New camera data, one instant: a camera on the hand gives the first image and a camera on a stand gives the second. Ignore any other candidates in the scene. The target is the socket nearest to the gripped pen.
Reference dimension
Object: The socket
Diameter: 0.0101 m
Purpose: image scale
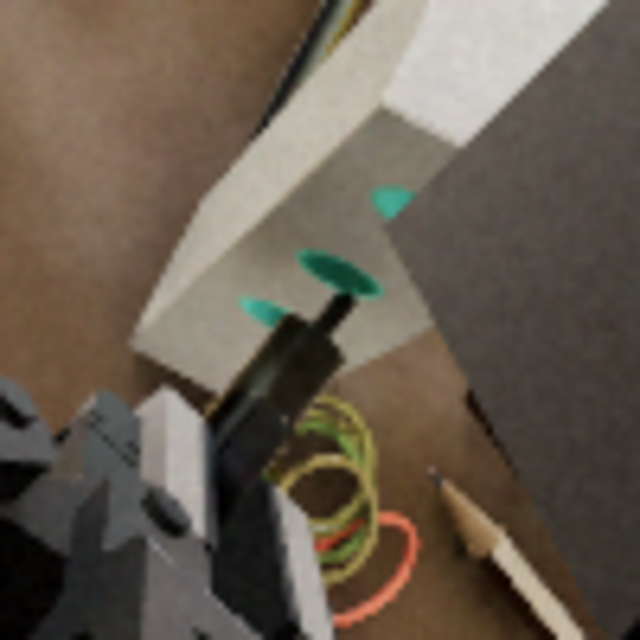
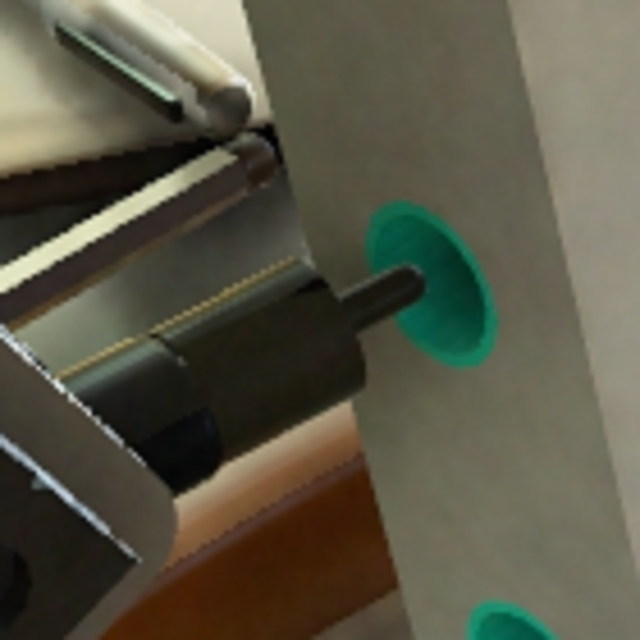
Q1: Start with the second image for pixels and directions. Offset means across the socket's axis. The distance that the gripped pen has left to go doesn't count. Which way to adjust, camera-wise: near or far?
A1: Far.
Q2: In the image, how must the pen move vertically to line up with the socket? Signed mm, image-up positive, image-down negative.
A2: -0.8 mm
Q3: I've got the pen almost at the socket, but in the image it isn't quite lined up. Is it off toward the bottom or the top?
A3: top
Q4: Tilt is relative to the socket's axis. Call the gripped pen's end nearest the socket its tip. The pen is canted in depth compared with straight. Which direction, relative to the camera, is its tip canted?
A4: Toward the camera
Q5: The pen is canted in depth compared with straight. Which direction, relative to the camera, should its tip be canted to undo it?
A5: Away from the camera
